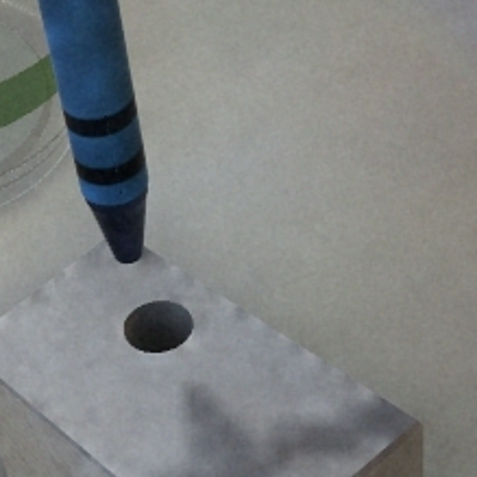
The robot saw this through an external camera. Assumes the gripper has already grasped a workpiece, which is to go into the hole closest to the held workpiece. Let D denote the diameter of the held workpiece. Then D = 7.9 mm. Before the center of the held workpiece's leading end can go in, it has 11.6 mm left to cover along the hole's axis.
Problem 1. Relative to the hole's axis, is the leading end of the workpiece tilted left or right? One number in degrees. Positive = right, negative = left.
-1
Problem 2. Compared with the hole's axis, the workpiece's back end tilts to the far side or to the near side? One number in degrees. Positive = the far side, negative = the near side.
-1
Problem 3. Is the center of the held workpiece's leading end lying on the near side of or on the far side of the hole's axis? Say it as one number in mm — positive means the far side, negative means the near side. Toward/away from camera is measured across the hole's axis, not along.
2.0
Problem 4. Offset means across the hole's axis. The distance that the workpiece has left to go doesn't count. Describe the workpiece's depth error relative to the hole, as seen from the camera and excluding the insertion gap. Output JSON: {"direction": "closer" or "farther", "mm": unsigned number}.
{"direction": "farther", "mm": 2.0}
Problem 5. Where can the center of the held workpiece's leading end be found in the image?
(129, 255)
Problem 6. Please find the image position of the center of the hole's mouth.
(158, 326)
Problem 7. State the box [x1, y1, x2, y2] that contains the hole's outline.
[123, 300, 193, 352]
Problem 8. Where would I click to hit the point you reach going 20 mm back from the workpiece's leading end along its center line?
(104, 133)
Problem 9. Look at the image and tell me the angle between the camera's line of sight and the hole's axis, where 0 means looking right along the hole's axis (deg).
42
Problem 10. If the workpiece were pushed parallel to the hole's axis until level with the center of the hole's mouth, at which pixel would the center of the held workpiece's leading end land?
(143, 317)
